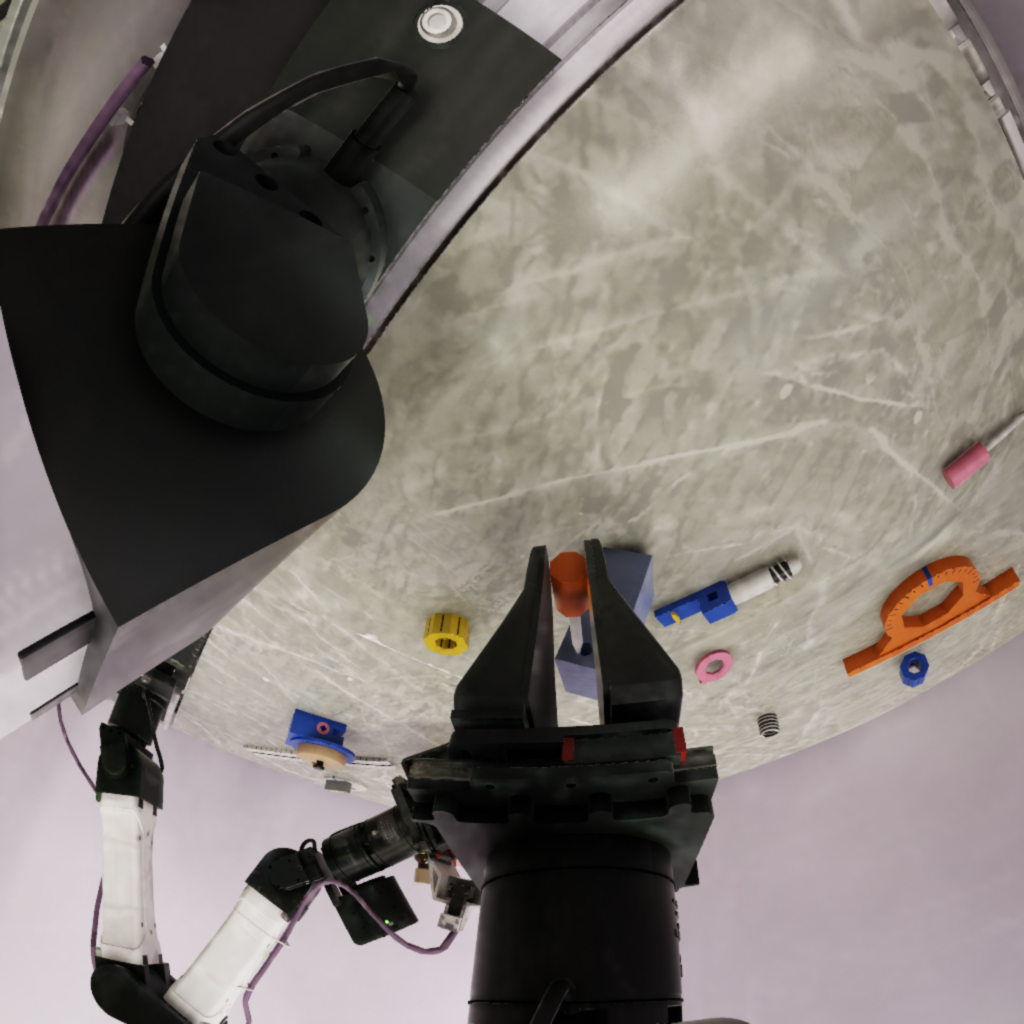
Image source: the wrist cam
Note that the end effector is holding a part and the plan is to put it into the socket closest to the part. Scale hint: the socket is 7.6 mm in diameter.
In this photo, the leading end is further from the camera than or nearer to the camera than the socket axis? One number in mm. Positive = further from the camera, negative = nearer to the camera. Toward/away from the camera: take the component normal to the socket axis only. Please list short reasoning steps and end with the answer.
Leading end at [578, 651], socket at [585, 649]
Gap along the axis ≈ 3.4 mm
Pushed straight in, it lands at [579, 655]
Its miss has a component of 4.3 px nearer to the camera
Scale that way ≈ 1.72 px/mm
Offset = 4.3 / 1.72 = 2.5 mm
Final answer: -2.5

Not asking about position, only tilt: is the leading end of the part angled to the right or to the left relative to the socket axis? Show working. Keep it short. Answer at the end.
Leading end at [578, 651]
50 mm back along its center line: [572, 600]
If it were straight, that would be at [563, 593]
The difference has a component of 7.7 px to the right
At about 2.44 px/mm, that's 7.7 / 2.44 = 3.2 mm
Its back end leans asin(3.2 / 50) = 4° that way, so its leading end points to the left
Final answer: Left

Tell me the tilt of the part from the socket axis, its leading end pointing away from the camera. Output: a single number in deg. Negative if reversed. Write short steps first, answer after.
If it were straight, the part would be seen about 30° from end-on
It's seen about 25° from end-on
Its back end leans 30 - 25 = 5° nearer to the camera, so its leading end points further from the camera
Final answer: 5

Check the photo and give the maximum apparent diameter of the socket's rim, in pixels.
15

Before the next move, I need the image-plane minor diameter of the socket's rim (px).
13

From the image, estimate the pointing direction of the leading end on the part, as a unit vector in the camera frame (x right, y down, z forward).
[0.16, 0.65, 0.74]

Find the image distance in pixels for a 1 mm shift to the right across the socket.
2.0

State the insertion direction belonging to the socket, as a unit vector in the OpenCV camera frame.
[0.23, 0.70, 0.68]

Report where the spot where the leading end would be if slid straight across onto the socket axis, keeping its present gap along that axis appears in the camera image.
[584, 645]
